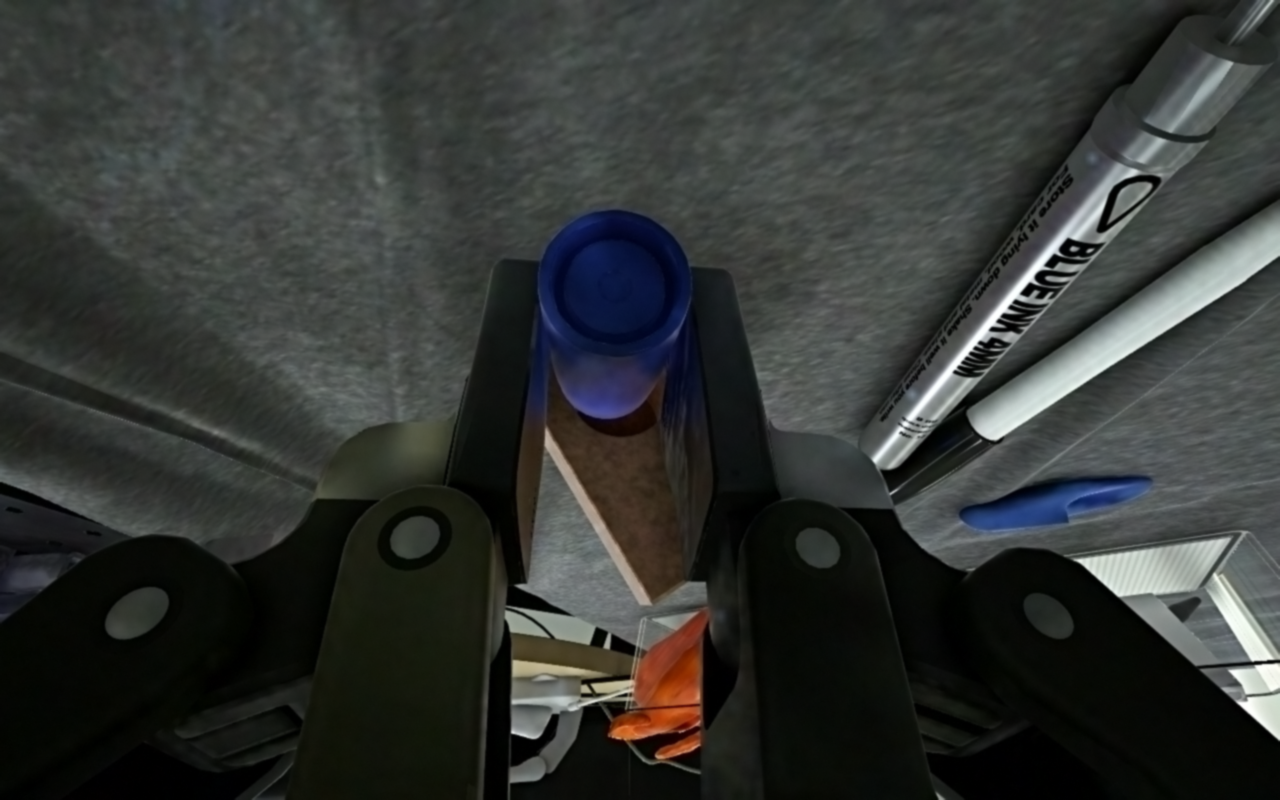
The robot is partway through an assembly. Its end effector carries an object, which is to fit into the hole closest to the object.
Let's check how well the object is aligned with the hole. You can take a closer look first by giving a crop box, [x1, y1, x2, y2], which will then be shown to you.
[330, 80, 760, 510]
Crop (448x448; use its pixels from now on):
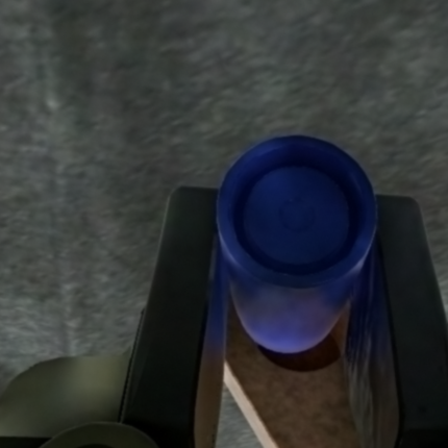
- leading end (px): (288, 304)
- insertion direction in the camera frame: [-0.07, 0.31, 0.95]
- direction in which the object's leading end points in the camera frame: [-0.07, 0.16, 0.98]
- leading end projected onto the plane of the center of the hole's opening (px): (287, 320)

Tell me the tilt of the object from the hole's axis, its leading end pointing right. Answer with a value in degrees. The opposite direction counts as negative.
-1.0

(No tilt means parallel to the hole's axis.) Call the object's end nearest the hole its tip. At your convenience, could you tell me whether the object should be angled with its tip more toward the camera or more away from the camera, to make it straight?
Toward

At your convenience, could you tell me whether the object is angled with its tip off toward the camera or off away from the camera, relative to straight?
Away

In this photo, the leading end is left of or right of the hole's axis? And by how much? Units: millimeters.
left, 2.9 mm
